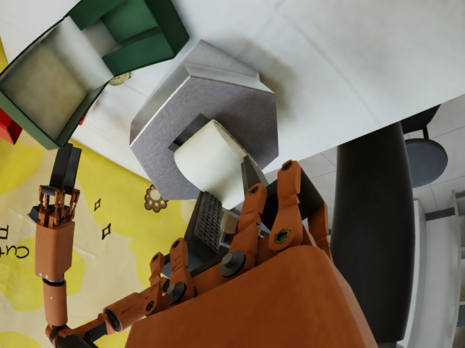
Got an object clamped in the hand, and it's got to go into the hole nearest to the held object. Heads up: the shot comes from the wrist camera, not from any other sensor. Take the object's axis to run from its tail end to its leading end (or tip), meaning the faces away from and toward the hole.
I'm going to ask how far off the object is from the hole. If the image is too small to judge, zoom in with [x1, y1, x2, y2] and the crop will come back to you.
[140, 50, 320, 230]
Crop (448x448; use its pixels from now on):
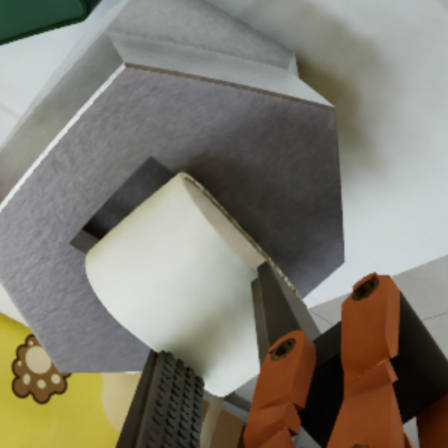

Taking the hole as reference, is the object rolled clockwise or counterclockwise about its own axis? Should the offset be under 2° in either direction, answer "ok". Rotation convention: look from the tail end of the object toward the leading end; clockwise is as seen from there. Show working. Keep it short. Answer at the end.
Across its leading end, its midline runs from [156, 295] to [242, 227]
Matched to the hole, that would run from [160, 298] to [239, 224]
So it's rolled about 5° clockwise
So: clockwise

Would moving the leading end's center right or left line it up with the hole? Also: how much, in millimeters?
left, 3.3 mm

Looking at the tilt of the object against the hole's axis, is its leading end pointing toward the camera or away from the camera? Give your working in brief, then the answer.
If it were straight, the object would be seen about 42° from end-on
It's seen about 32° from end-on
Its tail end leans 42 - 32 = 10° toward the camera, so its leading end points away from the camera
So: away

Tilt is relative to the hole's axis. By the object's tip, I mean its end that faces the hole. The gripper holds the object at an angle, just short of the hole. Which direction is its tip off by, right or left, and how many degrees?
Right, 5 degrees

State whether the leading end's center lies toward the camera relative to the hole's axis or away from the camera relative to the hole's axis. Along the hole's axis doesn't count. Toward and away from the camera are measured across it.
away

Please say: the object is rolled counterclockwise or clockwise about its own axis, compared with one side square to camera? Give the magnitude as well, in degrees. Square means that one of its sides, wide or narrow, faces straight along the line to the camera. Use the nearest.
counterclockwise, 26°
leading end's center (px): [198, 261]
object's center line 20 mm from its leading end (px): [207, 291]
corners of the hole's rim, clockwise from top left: [151, 154], [282, 259], [208, 325], [67, 243]
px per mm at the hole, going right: 2.7
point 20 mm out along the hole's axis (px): [199, 284]
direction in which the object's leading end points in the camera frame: [-0.20, -0.58, 0.79]
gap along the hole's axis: 5.3 mm
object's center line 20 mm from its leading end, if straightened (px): [215, 296]
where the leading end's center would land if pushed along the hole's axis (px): [194, 253]
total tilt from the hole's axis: 11°
